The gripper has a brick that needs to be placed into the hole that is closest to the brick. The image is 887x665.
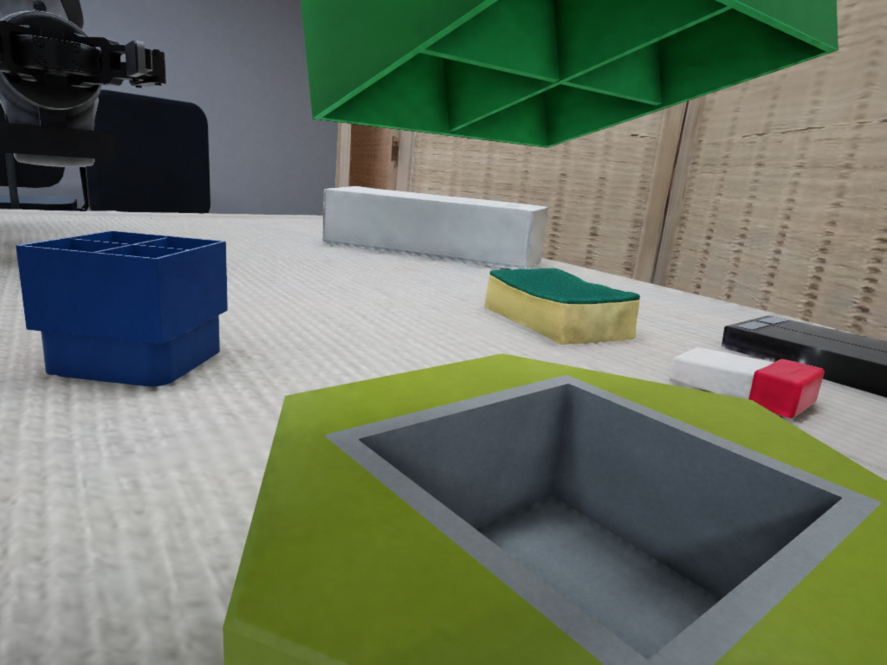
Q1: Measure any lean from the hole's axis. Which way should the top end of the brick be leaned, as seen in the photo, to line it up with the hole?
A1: Right
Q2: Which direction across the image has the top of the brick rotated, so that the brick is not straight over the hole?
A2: Left
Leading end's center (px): [559, 86]
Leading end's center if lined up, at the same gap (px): [654, 88]
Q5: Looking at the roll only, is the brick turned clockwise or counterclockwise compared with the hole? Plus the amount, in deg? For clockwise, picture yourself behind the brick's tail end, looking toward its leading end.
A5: 1° clockwise
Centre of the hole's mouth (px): [592, 467]
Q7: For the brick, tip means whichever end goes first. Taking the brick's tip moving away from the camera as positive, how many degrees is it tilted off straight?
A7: -10°
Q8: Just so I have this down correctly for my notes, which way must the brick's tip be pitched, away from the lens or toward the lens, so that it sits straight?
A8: Away
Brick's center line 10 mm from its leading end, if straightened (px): [567, 22]
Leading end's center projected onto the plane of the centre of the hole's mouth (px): [515, 445]
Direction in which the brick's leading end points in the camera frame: [0.08, 0.99, 0.07]
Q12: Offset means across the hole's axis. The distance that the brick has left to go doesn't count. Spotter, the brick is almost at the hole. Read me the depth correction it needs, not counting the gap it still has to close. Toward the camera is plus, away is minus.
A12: +3.2 mm
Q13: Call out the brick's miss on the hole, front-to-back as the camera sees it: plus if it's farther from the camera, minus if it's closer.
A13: +3.2 mm
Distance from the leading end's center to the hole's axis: 15.6 mm
